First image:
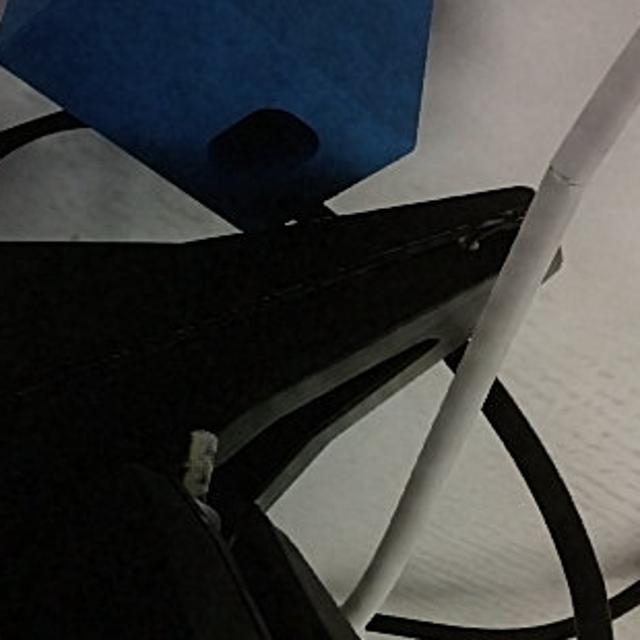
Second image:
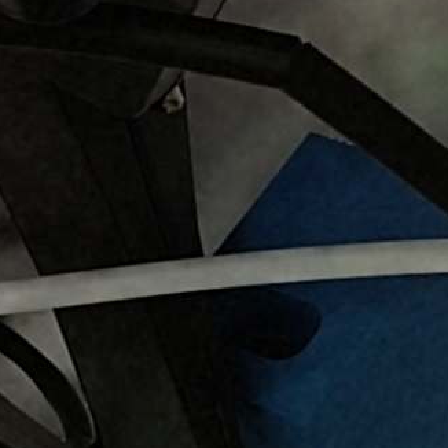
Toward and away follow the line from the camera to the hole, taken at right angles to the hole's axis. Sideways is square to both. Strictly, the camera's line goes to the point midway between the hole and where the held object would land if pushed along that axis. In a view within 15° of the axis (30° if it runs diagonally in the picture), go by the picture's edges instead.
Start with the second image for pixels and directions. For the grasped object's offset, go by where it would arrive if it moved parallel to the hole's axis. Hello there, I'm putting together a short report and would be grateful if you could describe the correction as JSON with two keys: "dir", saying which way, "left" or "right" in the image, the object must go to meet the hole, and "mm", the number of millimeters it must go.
{"dir": "right", "mm": 1.4}

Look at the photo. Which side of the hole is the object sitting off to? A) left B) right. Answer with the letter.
A

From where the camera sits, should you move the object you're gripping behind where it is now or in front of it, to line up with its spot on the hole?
In front
